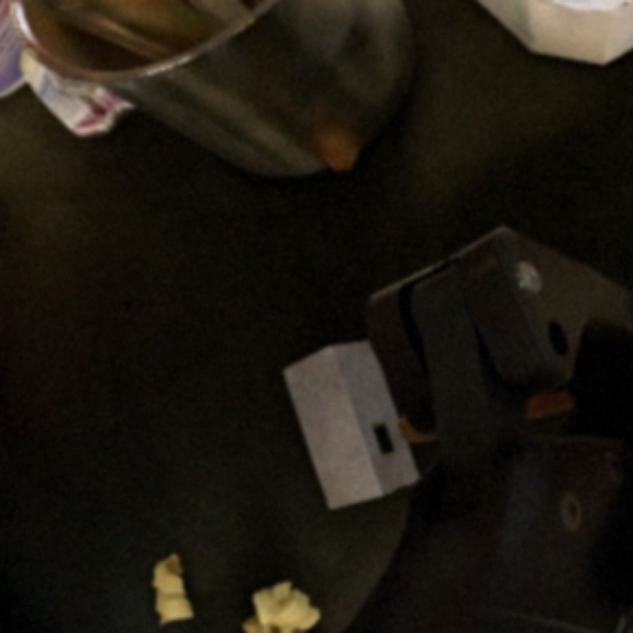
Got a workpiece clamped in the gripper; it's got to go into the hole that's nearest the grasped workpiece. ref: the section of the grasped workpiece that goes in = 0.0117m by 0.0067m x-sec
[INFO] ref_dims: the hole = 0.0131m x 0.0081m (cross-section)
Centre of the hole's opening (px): (383, 438)
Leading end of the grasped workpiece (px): (404, 430)
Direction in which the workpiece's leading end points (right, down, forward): [-0.66, 0.28, 0.70]
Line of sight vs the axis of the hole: 49 degrees
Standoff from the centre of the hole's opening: 12.1 mm
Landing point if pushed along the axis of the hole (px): (383, 437)
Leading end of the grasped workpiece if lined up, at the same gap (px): (404, 431)
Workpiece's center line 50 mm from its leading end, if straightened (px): (503, 393)

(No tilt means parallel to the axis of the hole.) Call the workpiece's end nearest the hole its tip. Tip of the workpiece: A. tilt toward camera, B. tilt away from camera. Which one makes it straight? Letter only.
A

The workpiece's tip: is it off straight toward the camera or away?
Away, by 11°.

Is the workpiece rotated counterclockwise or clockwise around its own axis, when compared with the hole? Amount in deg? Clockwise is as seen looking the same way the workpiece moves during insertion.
Hard to tell from this view: somewhere between 13 degrees clockwise and 16 degrees counterclockwise. I'd look again from closer, or from another side.

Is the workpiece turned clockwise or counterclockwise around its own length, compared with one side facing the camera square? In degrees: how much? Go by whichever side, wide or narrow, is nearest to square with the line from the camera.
Hard to tell from this view: somewhere between 0 degrees and 28 degrees counterclockwise. I'd look again from closer, or from another side.
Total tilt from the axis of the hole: 12 degrees
